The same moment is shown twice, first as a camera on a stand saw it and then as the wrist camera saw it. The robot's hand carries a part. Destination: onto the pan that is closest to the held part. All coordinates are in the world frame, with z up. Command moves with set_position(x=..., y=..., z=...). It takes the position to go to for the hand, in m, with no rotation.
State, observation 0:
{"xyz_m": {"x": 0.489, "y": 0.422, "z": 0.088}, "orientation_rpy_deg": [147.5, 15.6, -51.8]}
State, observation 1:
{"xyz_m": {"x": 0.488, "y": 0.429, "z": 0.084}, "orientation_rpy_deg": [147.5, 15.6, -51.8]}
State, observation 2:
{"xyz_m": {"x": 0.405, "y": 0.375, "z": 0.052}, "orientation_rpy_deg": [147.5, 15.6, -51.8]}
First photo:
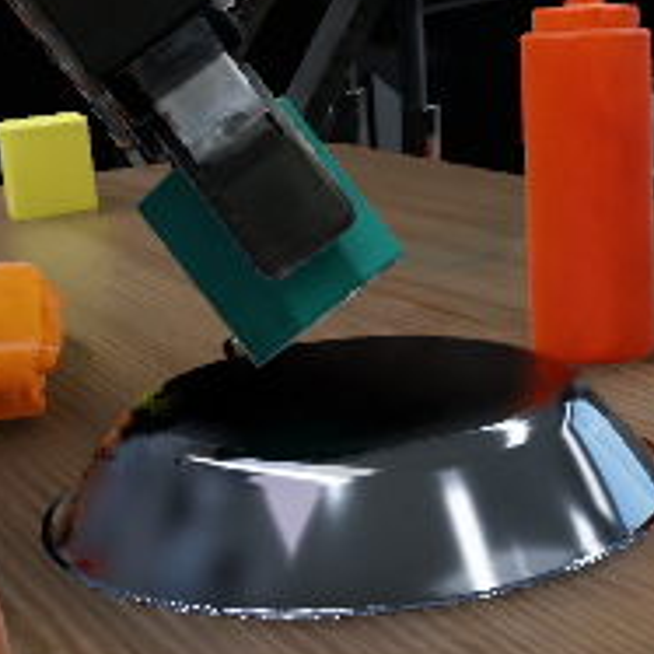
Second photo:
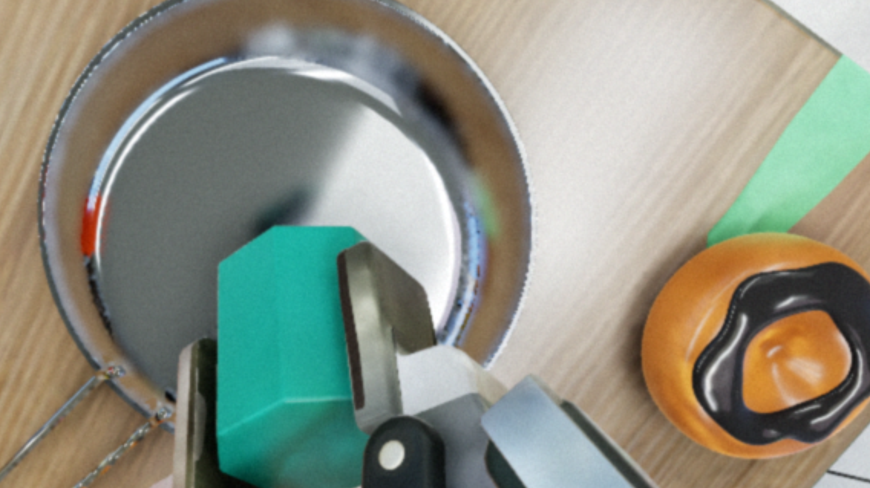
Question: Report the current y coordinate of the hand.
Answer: 0.375 m
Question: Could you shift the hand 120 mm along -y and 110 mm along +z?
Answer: set_position(x=0.405, y=0.255, z=0.162)
